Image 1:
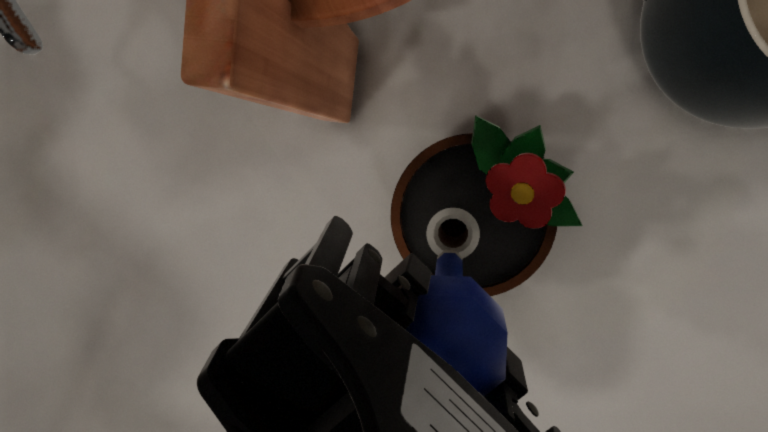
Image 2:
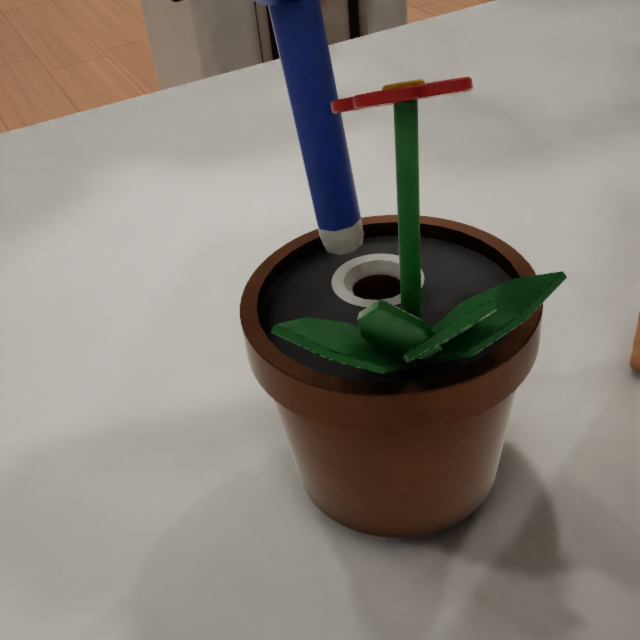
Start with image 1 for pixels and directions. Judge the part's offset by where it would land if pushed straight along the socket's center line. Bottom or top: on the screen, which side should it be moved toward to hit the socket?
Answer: top

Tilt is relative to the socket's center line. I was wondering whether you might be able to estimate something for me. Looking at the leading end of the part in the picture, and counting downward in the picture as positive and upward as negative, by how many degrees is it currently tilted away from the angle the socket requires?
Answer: -7°

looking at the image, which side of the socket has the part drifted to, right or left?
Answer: left
